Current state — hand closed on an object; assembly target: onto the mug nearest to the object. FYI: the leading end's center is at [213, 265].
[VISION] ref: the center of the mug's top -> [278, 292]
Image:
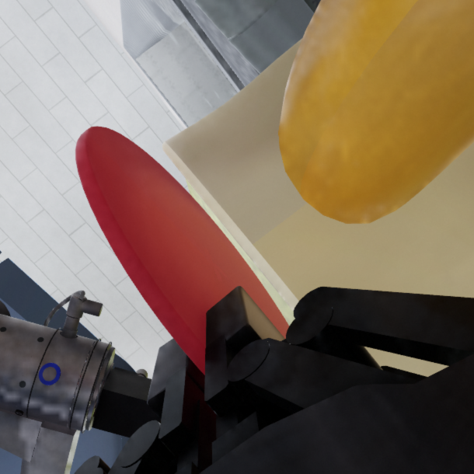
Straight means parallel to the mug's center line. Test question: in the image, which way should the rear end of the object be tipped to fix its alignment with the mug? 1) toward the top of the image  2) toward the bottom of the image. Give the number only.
2

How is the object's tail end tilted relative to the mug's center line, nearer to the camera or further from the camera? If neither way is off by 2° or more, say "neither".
further

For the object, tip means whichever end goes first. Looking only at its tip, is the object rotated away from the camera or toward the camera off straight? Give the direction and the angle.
Toward the camera, 8.3°
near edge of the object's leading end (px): [158, 287]
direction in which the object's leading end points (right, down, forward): [0.77, -0.63, -0.11]
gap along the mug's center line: 8 mm
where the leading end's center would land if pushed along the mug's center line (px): [239, 244]
